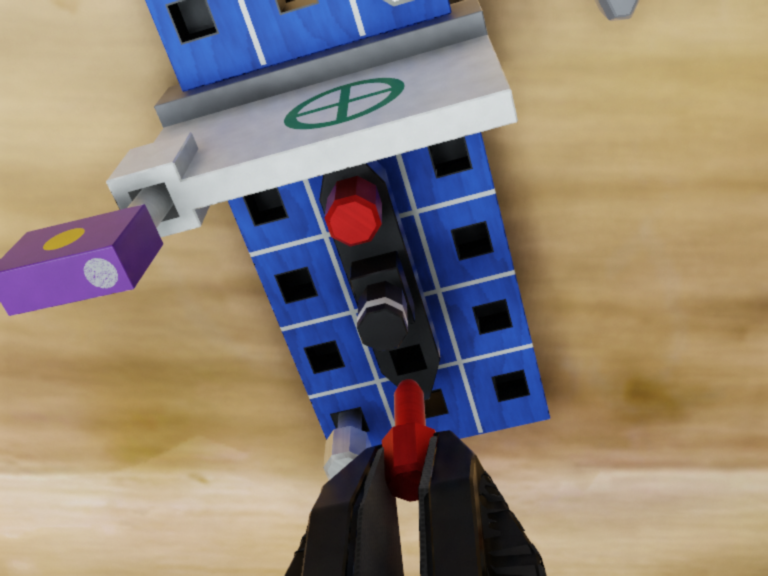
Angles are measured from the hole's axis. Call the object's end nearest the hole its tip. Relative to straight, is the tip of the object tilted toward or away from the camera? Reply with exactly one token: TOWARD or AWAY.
TOWARD
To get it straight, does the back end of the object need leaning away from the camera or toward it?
Toward the camera
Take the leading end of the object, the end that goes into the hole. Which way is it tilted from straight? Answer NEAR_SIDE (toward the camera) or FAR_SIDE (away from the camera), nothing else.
NEAR_SIDE
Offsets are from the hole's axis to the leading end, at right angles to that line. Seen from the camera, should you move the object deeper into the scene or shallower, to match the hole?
Deeper
